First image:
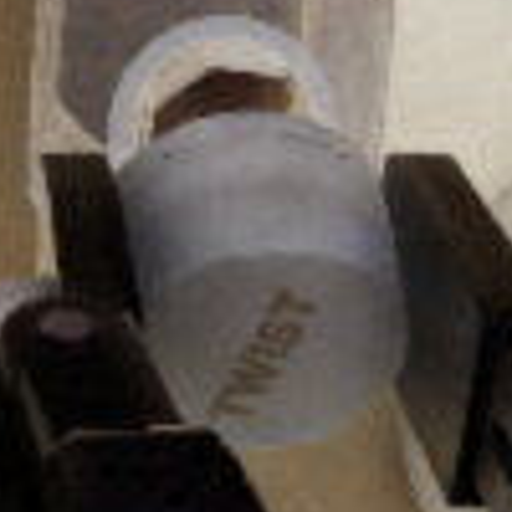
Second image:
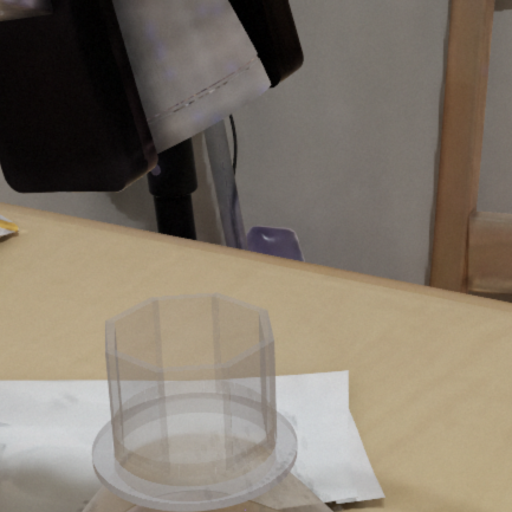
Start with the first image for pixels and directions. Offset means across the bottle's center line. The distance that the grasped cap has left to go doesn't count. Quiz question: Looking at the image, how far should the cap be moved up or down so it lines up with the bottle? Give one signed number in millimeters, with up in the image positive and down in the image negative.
+2 mm
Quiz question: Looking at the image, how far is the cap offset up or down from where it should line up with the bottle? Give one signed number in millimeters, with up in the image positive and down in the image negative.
-2 mm
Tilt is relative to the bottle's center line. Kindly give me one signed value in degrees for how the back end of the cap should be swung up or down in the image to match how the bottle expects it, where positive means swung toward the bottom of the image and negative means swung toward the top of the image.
-26°
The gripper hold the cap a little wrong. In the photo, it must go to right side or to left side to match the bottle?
Right side
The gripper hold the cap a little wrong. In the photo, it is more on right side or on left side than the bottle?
Left side
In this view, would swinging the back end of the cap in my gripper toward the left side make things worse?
No
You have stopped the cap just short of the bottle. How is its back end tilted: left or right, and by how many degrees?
Right, 4°
